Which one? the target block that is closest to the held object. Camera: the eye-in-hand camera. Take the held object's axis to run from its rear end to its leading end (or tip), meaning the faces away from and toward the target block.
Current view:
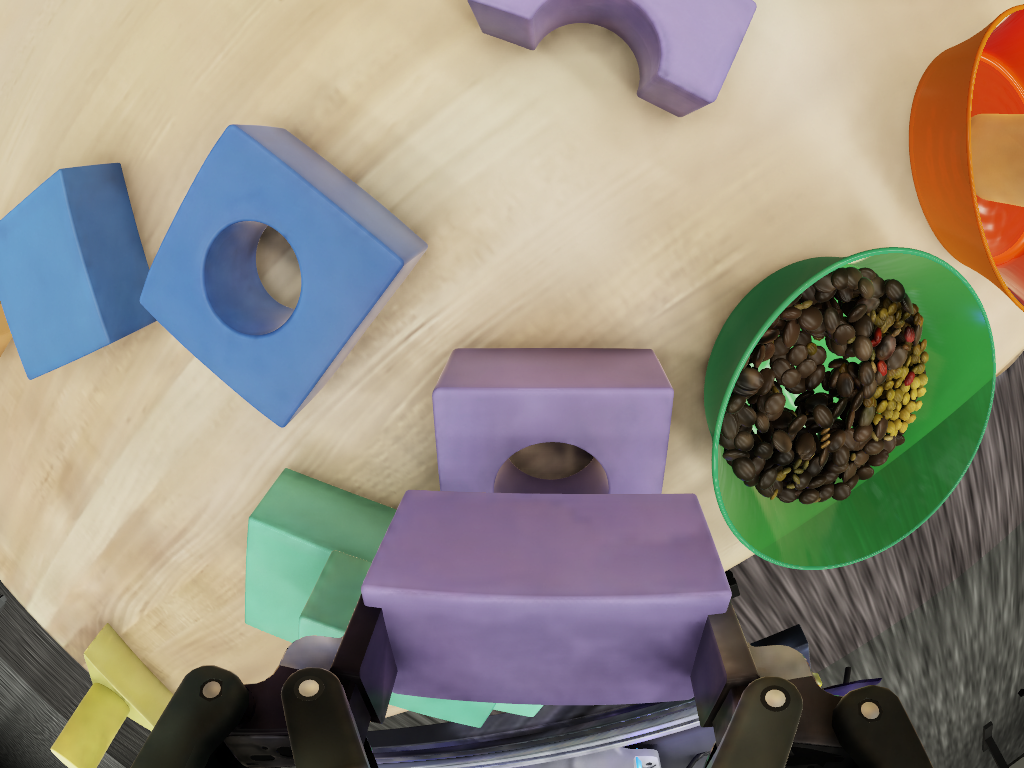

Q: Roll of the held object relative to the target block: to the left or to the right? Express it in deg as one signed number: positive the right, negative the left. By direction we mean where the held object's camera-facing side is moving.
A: 0
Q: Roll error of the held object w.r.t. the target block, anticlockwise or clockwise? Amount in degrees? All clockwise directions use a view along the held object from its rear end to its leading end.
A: 0 degrees
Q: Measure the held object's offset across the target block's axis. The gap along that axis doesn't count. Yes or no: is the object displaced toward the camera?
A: Yes
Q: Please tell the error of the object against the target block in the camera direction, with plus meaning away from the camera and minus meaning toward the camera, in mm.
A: -5.4 mm
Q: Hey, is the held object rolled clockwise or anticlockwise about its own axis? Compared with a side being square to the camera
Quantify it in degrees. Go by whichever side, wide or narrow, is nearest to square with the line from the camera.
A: 0 degrees
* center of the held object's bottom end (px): [548, 549]
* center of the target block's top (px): [551, 493]
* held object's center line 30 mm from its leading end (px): [546, 631]
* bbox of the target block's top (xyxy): [429, 387, 676, 575]
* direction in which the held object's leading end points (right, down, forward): [0.07, -0.38, 0.92]
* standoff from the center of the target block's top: 36.0 mm
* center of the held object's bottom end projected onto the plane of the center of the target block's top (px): [548, 479]
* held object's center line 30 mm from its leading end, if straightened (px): [548, 631]
